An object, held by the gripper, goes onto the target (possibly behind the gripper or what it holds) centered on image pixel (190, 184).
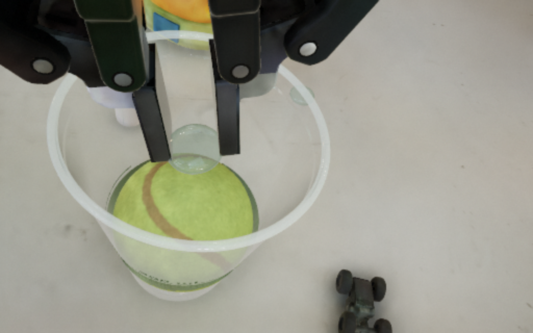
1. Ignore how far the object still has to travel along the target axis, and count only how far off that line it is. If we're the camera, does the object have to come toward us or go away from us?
away from us
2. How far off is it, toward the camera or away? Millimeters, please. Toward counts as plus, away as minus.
+3.5 mm
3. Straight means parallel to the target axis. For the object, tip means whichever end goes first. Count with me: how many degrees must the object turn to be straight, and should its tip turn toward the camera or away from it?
3 degrees, toward the camera.
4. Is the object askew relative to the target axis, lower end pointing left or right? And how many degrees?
right, 10°
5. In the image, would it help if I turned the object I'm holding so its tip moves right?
No
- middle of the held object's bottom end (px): (195, 153)
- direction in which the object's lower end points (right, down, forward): [-0.05, 0.54, 0.84]
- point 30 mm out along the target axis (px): (196, 139)
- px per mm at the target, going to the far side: 2.0
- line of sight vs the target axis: 33°
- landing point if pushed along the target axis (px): (189, 191)
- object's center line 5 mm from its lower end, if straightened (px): (196, 144)
